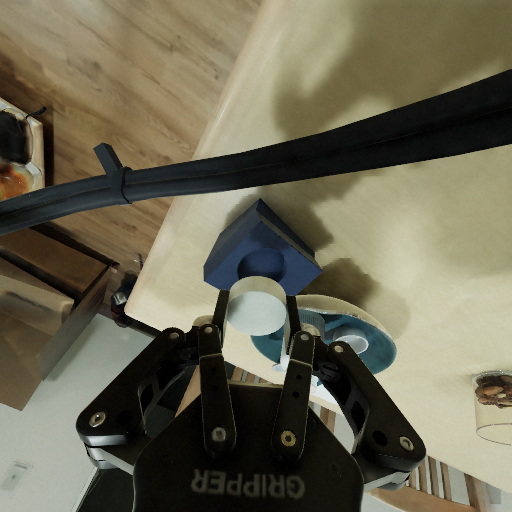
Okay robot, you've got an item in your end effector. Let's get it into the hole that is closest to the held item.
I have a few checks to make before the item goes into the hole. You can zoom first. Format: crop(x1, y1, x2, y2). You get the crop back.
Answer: crop(200, 200, 340, 340)
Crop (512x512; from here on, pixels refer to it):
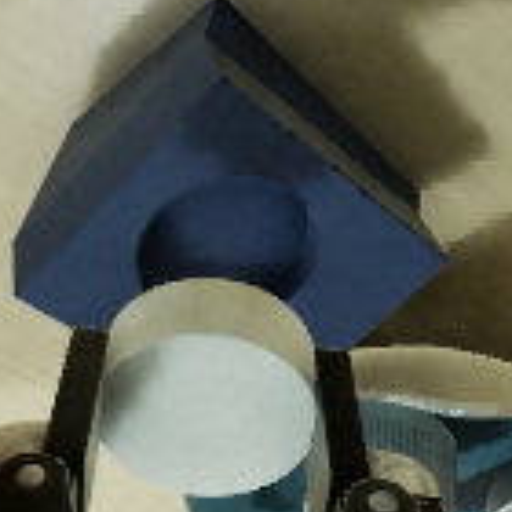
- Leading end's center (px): [208, 362]
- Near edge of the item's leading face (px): [182, 279]
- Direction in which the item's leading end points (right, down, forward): [0.04, -0.54, 0.84]
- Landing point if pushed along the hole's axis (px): [180, 261]
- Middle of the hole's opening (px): [228, 255]
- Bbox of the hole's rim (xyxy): [135, 175, 319, 327]
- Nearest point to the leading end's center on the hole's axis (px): [263, 354]
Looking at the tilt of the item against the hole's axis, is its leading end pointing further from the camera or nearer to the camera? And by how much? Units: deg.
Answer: 4 deg further
